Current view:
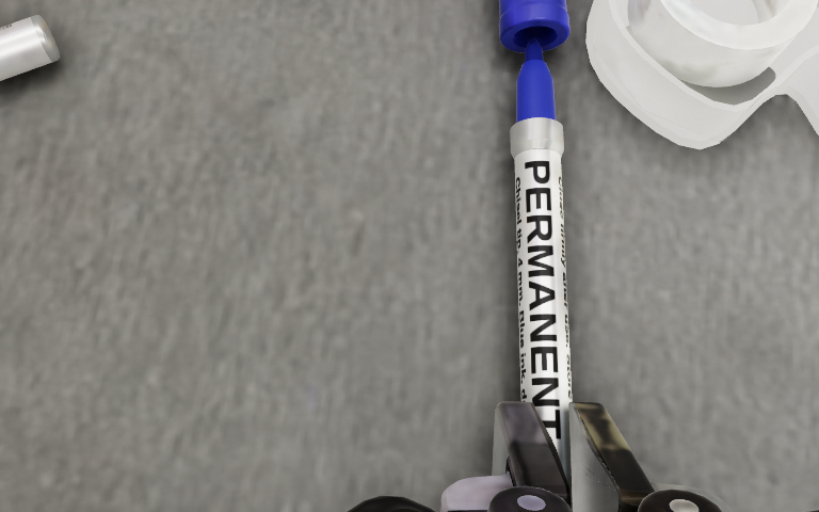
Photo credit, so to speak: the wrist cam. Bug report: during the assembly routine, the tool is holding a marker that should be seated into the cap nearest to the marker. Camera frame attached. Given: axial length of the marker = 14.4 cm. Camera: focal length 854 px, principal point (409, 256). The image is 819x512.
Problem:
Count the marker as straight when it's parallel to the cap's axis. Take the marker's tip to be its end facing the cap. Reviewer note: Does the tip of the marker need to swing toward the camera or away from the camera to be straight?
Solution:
The tip needs to swing 5° toward the camera.
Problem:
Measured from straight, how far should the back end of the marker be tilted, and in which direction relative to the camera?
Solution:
5°, away from the camera
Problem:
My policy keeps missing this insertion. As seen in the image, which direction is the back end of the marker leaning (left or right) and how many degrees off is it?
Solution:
Left, 2 degrees
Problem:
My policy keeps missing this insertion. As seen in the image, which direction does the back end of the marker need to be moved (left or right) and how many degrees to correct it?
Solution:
Right, 2 degrees
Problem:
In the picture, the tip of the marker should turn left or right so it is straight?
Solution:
left
